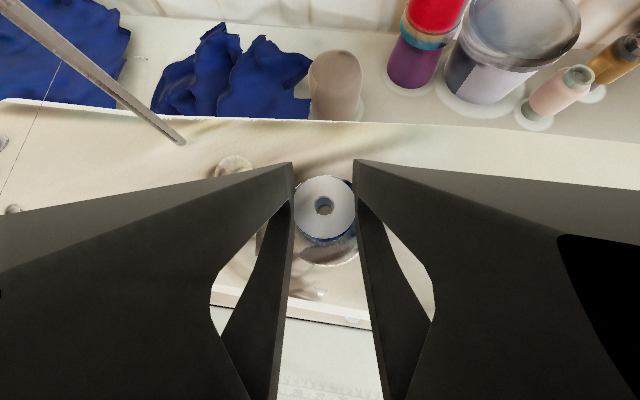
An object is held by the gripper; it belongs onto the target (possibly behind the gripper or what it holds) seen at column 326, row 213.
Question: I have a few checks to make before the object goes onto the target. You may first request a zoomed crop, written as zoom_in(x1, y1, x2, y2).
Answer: zoom_in(280, 160, 380, 260)
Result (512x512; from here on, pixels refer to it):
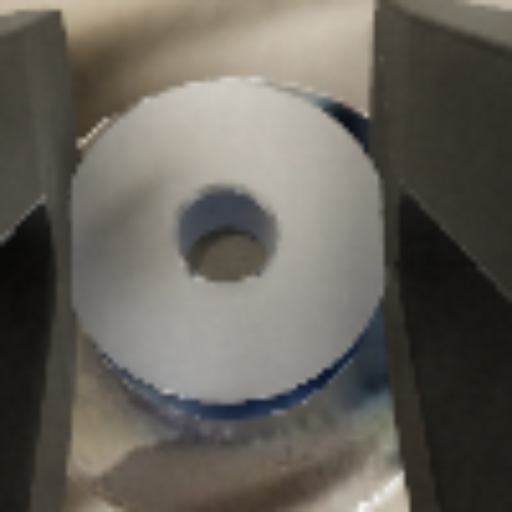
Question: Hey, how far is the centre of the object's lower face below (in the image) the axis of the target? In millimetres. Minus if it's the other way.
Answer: 0
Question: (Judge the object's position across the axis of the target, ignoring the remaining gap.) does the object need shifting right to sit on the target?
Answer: yes
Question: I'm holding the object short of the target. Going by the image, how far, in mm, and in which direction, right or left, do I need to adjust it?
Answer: 1 mm, right
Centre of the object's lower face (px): (227, 269)
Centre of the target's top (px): (237, 275)
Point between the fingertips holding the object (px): (222, 95)
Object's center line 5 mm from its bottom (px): (226, 250)
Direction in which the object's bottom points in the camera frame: [0.04, 0.30, 0.95]
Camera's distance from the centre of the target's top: 9.2 cm
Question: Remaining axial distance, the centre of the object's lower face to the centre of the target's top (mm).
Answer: Hard to tell when looking along the axis: probably 0 to 6 mm. A look from the side would settle it.
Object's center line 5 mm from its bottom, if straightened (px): (226, 255)
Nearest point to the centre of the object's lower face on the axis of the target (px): (237, 271)
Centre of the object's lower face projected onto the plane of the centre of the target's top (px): (228, 272)
